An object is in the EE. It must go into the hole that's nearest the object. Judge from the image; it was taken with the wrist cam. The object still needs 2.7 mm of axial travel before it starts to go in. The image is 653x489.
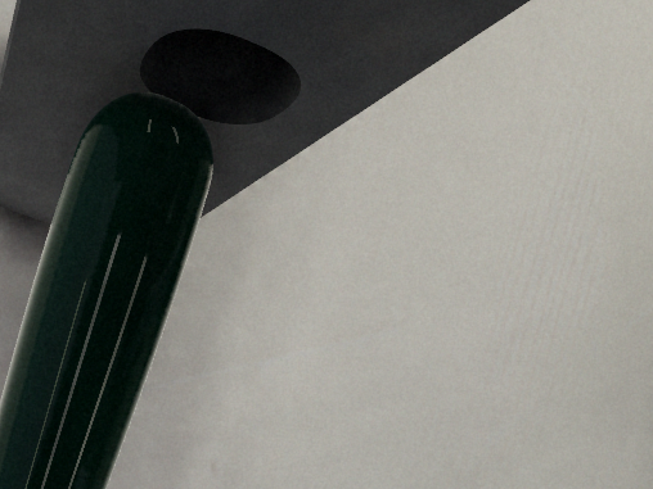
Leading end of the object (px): (162, 103)
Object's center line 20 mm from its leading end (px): (107, 274)
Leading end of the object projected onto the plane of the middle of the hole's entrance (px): (168, 80)
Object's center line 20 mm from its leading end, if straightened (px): (115, 274)
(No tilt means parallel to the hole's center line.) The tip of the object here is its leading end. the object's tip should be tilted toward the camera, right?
no
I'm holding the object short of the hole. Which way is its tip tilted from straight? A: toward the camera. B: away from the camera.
A
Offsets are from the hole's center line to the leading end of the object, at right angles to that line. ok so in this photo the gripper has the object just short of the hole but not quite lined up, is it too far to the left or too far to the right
too far to the left
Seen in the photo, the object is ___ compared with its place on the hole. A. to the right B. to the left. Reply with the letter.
B
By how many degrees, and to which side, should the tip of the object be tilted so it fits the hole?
3° to the left
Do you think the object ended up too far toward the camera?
No
